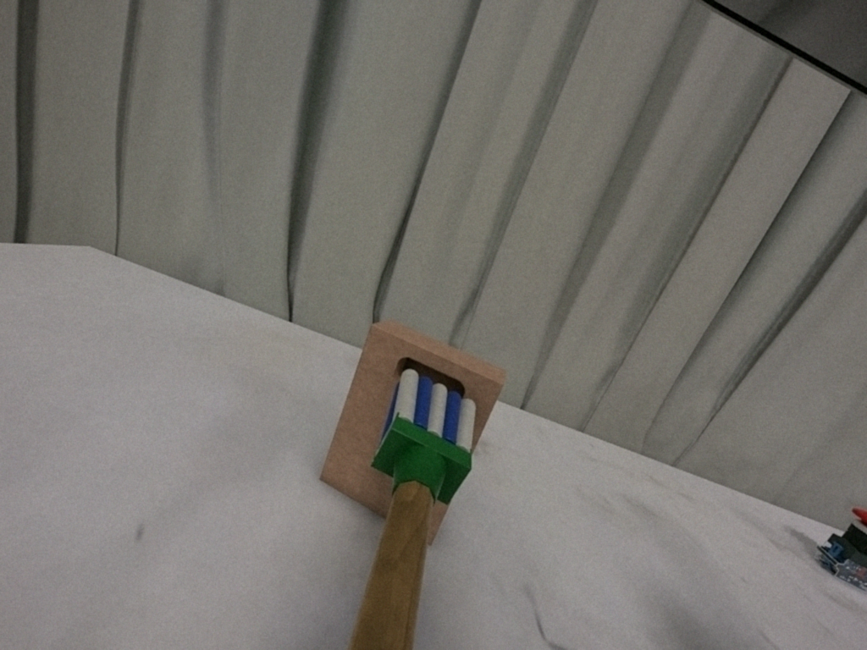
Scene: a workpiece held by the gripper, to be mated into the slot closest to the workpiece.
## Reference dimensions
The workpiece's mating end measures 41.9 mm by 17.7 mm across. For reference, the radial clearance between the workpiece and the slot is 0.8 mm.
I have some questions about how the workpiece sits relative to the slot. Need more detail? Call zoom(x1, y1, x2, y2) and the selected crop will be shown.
zoom(210, 160, 700, 650)
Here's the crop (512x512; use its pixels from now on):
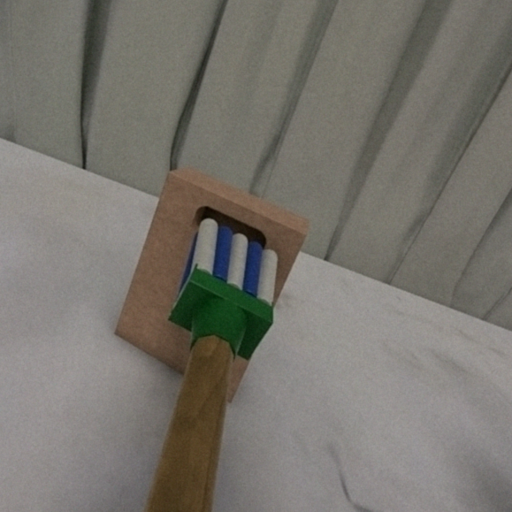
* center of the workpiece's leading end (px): [235, 246]
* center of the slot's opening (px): [227, 233]
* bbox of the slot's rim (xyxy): [191, 206, 266, 260]
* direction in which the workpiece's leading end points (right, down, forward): [0.11, -0.27, 0.96]
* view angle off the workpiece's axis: 29°
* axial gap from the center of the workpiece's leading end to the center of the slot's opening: 19 mm
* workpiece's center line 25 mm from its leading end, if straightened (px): [220, 266]
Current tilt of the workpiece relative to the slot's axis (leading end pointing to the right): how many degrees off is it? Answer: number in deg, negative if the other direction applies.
-9
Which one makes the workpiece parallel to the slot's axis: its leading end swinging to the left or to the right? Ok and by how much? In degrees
9° right
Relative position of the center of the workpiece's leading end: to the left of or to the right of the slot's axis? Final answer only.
right
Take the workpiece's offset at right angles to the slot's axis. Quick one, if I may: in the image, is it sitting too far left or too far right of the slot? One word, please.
right
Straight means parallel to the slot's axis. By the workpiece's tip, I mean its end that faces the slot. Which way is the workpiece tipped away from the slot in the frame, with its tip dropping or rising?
rising
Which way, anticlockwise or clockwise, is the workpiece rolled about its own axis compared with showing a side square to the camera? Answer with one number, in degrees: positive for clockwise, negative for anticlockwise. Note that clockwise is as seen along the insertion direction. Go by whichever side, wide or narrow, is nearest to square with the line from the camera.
16
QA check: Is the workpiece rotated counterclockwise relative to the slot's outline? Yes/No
No
